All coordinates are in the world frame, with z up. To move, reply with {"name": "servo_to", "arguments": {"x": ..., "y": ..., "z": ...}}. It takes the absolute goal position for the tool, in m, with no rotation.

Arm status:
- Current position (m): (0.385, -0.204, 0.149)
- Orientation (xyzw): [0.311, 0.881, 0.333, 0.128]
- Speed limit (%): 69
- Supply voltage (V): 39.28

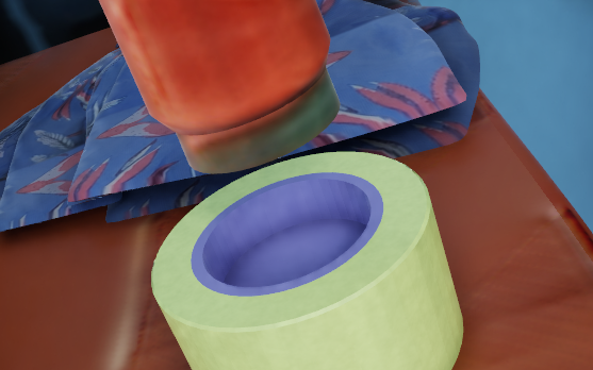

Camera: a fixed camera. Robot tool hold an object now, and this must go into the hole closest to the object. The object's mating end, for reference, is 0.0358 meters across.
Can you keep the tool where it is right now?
{"name": "servo_to", "arguments": {"x": 0.385, "y": -0.204, "z": 0.149}}
